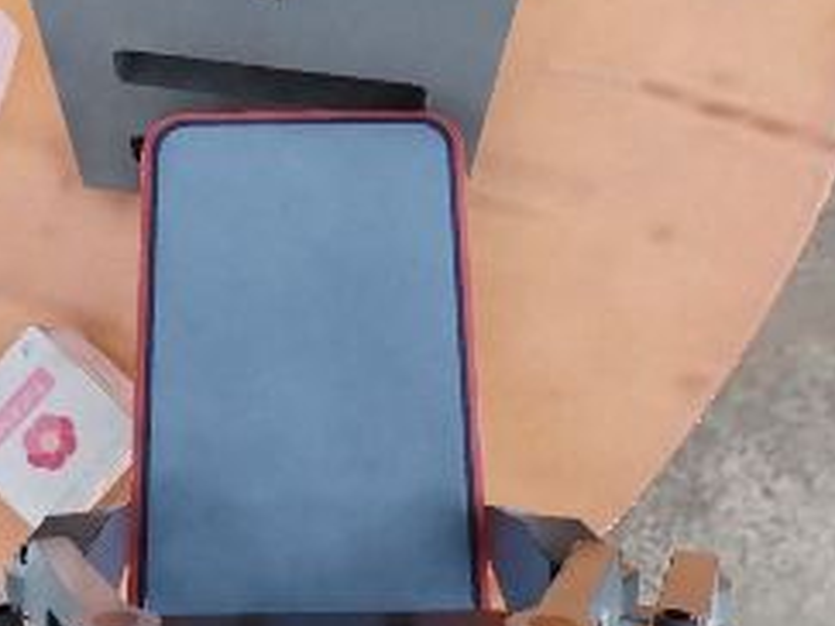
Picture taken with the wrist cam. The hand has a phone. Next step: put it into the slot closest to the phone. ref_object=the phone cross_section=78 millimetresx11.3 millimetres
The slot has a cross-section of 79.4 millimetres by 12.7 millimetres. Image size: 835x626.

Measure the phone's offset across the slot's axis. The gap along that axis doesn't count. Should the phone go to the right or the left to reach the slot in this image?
The left
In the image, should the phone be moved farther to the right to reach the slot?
No
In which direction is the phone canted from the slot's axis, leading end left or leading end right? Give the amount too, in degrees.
Left, 11 deg
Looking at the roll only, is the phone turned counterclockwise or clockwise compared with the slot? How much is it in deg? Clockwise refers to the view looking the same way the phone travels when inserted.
Clockwise, 1 deg
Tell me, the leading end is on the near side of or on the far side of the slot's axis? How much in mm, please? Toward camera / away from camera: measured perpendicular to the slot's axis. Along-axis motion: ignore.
Far side, 1.2 mm
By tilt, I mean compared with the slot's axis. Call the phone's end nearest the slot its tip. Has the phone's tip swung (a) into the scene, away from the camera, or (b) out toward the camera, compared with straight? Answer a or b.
b
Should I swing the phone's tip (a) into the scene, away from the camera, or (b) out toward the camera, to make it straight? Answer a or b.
a
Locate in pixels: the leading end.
[301, 119]
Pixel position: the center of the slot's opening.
[268, 84]
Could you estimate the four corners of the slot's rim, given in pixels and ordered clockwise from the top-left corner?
[110, 47], [431, 86], [424, 120], [117, 82]
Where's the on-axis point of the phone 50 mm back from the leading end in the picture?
[303, 311]
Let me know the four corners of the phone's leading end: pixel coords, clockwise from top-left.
[165, 110], [439, 107], [433, 127], [169, 130]
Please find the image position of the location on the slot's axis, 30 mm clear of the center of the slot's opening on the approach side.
[246, 181]
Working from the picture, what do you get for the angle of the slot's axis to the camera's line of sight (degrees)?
50 deg
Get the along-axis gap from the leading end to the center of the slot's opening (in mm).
7.5 mm
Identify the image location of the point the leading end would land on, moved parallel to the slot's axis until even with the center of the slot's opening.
[306, 95]
